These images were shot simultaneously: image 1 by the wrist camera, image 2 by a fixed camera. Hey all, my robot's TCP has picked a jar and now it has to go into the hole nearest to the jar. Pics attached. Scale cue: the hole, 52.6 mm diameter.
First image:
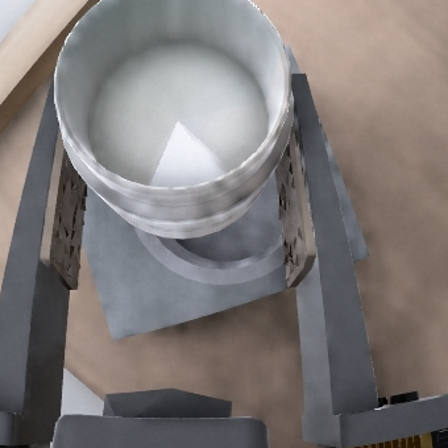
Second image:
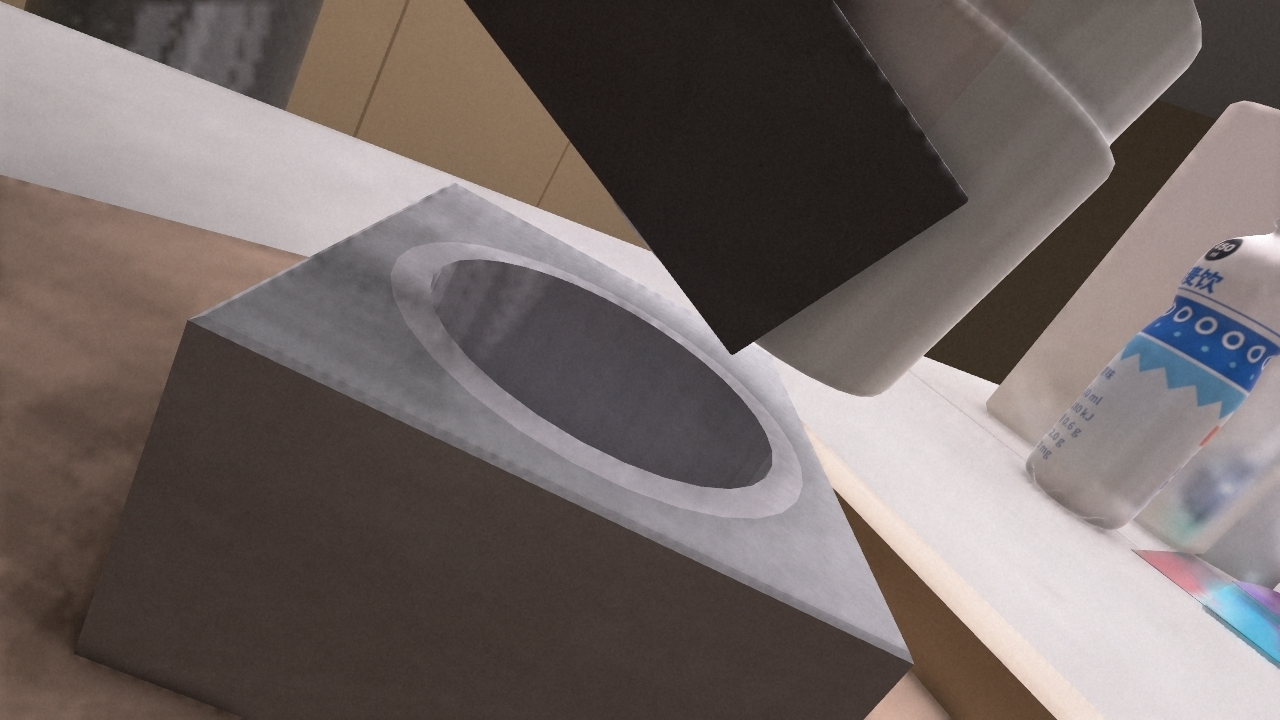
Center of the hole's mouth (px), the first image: [222, 186]
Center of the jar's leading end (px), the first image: [182, 150]
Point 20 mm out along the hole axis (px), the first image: [219, 180]
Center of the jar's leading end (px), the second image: [746, 274]
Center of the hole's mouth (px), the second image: [611, 360]
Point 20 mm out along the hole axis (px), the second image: [684, 236]
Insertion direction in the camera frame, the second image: [-0.49, 0.81, 0.32]
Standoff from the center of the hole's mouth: 18.6 mm
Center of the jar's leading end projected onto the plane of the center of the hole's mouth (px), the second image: [680, 377]
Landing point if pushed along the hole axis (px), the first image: [189, 159]
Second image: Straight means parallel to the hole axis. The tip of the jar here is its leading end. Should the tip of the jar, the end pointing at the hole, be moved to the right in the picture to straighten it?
Yes
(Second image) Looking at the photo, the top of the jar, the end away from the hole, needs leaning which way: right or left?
left
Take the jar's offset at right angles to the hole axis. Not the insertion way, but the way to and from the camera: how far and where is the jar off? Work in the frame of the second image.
9.5 mm too far from the camera
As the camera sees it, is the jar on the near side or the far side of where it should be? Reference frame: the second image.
the far side
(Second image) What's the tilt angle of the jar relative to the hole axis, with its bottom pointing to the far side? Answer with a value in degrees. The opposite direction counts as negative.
6
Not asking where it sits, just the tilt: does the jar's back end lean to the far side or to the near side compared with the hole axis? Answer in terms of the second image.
Near side
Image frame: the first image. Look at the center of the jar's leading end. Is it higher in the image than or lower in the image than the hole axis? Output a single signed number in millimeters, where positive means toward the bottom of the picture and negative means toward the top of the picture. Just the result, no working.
-8.9
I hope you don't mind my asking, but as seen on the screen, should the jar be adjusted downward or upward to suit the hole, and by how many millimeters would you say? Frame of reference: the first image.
Downward, 8.9 mm
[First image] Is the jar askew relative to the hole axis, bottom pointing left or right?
Left
